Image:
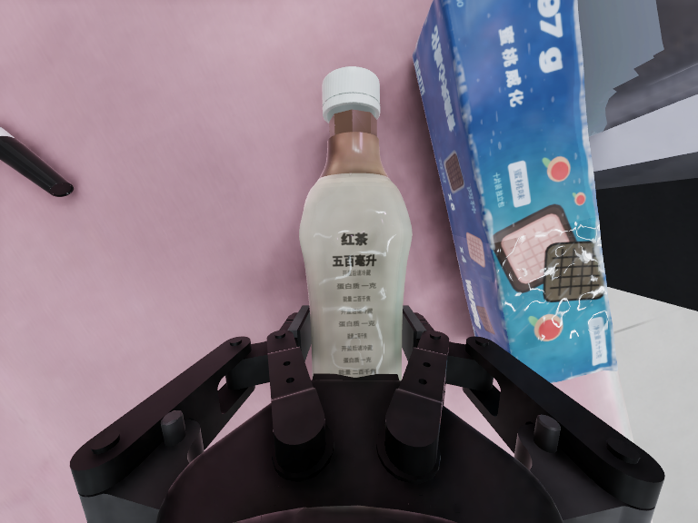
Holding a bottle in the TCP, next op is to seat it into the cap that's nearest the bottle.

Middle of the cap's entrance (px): x=351, y=116
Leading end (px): x=352, y=121
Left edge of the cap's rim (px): x=326, y=117
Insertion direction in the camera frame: [-0.02, -0.98, -0.17]
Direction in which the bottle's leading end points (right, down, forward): [-0.01, -0.99, -0.16]
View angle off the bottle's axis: 67.5 degrees
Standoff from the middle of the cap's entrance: 3 mm
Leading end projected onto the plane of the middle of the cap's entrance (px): x=352, y=114

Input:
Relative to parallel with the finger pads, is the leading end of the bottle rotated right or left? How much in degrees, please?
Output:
0.0 degrees

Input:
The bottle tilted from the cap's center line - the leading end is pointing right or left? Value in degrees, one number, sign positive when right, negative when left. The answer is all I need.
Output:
0.4

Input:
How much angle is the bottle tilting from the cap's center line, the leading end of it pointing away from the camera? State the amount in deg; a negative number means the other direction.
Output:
0.9

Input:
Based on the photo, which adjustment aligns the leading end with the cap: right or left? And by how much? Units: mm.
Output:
Left, 1 mm

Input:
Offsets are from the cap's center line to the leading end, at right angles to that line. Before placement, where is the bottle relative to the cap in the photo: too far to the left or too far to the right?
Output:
It's too far to the right.

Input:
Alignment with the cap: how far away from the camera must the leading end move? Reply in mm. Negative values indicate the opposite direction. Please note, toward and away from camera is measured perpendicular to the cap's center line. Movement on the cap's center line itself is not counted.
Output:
2

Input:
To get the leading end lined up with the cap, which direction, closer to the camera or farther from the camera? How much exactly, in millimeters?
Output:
Farther, 2 mm
